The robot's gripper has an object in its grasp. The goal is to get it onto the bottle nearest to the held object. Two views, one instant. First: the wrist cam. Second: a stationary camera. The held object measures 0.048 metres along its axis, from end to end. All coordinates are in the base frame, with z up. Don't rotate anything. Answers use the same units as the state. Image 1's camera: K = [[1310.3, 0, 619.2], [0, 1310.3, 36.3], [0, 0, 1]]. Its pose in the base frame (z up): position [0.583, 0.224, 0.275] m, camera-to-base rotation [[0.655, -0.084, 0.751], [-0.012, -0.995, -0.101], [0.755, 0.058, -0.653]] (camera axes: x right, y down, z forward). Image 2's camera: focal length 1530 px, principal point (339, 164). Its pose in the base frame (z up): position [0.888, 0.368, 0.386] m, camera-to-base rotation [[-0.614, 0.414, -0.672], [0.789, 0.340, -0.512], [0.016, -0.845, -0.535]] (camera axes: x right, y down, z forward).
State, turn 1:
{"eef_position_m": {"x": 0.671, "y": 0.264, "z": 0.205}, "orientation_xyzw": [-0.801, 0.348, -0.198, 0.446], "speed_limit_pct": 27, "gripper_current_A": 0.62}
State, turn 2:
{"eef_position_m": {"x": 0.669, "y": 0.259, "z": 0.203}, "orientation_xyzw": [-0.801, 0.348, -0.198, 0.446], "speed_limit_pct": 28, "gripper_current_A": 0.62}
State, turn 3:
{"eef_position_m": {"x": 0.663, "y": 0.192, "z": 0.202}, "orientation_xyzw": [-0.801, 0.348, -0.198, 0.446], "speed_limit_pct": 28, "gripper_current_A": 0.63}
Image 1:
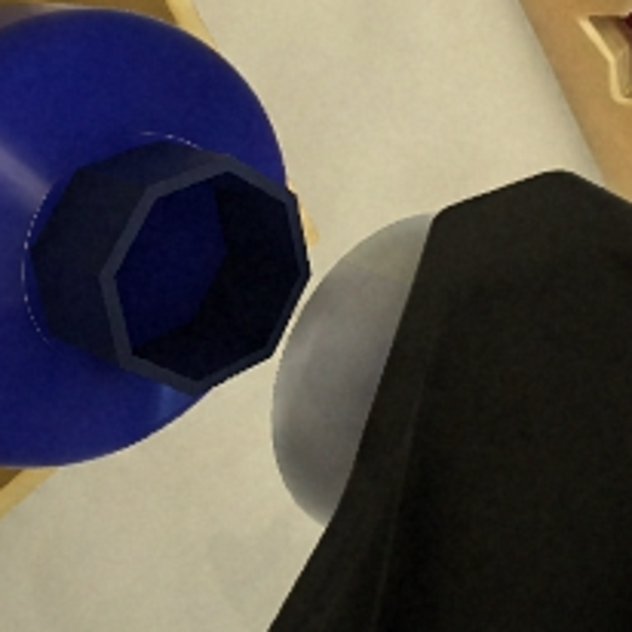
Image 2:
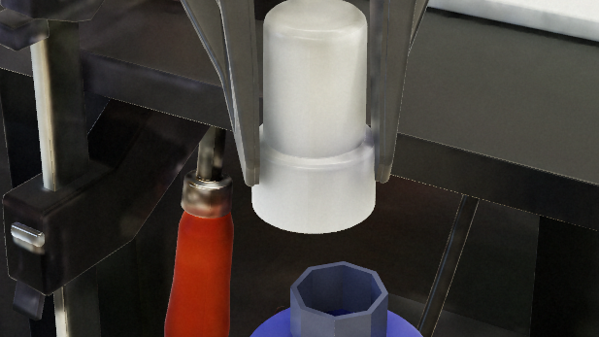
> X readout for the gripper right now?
0.663
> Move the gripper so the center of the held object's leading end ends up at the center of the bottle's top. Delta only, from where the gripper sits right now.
{"x": -0.004, "y": 0.005, "z": -0.025}
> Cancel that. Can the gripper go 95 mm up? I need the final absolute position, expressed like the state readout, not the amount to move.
{"x": 0.663, "y": 0.192, "z": 0.297}
